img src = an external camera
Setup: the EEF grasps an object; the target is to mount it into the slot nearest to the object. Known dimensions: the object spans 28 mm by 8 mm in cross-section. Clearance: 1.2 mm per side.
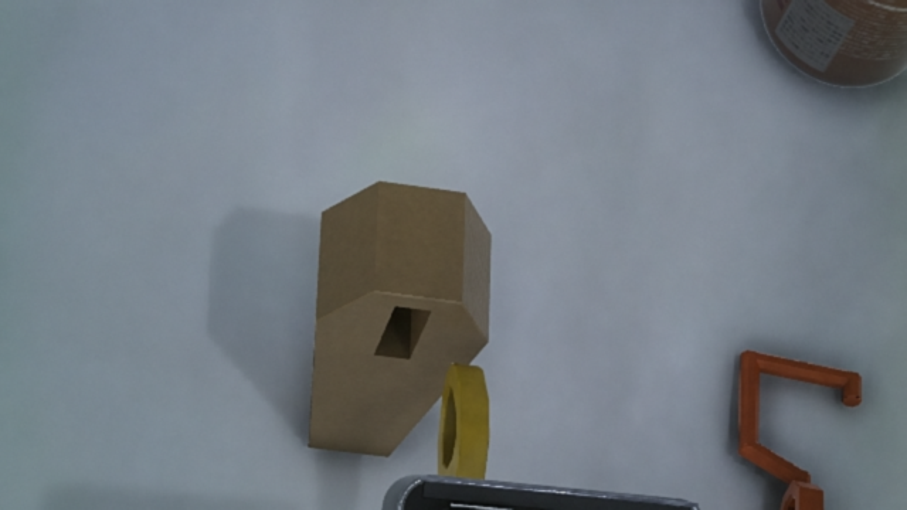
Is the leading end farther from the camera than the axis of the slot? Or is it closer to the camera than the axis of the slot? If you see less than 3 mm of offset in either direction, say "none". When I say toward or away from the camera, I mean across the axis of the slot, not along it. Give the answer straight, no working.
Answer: none
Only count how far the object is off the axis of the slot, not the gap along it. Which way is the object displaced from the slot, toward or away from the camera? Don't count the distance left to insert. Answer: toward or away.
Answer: away
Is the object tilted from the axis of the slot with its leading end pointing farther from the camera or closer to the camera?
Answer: Farther
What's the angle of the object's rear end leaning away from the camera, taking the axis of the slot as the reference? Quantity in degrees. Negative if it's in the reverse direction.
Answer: -3
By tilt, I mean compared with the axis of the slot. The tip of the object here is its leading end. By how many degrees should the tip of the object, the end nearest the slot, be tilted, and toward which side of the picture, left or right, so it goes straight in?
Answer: 2° to the right
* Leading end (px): (462, 369)
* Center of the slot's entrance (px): (402, 333)
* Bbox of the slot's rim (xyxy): [373, 306, 431, 359]
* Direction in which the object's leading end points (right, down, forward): [0.00, -0.84, 0.54]
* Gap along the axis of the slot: 9.8 mm
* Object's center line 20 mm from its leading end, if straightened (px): (460, 433)
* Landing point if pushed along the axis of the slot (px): (463, 338)
